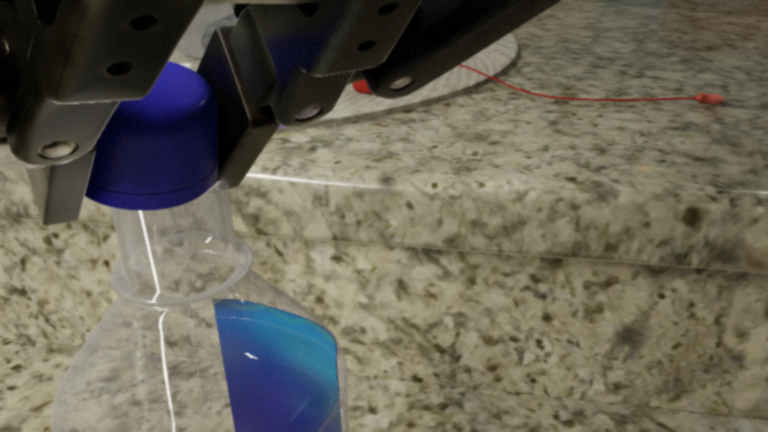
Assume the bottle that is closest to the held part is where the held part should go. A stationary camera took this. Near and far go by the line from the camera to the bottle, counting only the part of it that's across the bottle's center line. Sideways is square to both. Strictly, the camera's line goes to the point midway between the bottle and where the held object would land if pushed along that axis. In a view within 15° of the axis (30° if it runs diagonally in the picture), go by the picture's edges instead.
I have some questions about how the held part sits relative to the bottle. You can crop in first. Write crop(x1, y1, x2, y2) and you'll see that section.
crop(0, 50, 310, 360)
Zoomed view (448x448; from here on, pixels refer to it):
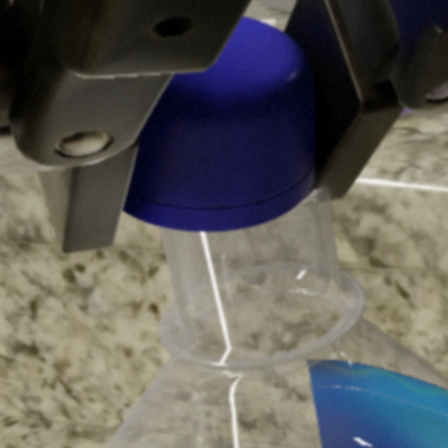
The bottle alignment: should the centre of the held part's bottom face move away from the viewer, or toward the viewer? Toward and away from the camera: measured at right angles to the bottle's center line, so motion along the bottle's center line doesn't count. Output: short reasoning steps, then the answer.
Bottom at (209, 171), bottle at (242, 191)
Gap along the axis ≈ 4.7 mm
Pushed straight on, it lands at (215, 200)
Its miss has a component of 4.3 px toward the viewer
Scale that way ≈ 2.5 px/mm
Offset = 4.3 / 2.5 = 1.7 mm
Final answer: Away
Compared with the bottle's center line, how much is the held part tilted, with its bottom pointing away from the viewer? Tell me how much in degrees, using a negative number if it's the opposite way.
+14
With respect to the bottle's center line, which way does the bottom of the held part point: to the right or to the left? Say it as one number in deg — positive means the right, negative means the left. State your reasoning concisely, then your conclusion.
Bottom at (209, 171)
10 mm back along its center line: (207, 112)
If it were straight, that would be at (196, 106)
The difference has a component of 10.1 px to the right
At about 7.46 px/mm, that's 10.1 / 7.46 = 1.4 mm
Its tail end leans asin(1.4 / 10) = 8° that way, so its bottom points to the left
Final answer: -8
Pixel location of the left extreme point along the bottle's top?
(153, 206)
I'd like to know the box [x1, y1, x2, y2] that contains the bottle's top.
[154, 160, 326, 228]
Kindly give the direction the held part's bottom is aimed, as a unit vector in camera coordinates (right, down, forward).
[-0.18, 0.79, 0.59]
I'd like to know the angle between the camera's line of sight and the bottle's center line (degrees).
68
